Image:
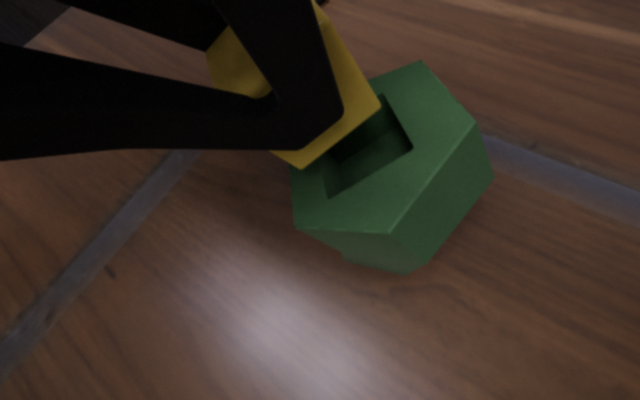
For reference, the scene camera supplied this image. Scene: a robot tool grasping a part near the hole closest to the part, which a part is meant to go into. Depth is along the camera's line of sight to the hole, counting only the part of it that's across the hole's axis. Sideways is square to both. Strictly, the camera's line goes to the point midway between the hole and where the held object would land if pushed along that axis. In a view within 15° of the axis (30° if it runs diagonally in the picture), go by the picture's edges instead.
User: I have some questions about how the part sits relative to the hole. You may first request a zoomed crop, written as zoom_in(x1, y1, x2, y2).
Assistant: zoom_in(210, 0, 470, 260)
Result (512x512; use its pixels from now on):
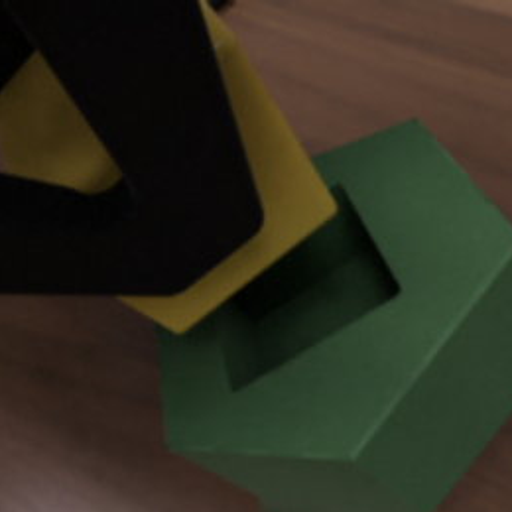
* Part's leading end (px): (220, 217)
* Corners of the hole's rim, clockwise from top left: (207, 278), (339, 181), (402, 292), (231, 394)
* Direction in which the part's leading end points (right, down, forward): [0.53, 0.27, 0.80]
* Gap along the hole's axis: 14.2 mm
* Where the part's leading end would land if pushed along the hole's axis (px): (273, 274)

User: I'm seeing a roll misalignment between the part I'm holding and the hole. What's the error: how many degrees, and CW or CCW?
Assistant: 5.9° CCW

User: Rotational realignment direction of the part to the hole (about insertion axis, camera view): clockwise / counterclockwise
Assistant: clockwise

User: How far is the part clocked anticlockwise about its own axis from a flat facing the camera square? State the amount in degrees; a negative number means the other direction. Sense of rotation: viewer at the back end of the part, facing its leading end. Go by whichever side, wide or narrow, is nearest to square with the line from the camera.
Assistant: -10.0

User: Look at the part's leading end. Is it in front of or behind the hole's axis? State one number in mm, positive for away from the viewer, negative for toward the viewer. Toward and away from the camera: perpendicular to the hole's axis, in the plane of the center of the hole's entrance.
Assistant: 4.1

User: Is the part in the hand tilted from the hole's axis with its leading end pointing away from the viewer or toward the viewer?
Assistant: Away

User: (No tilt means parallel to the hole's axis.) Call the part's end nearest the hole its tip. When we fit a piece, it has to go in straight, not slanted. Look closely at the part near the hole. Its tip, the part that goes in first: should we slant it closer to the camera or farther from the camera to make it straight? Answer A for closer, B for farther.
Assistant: A
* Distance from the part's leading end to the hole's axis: 4.1 mm
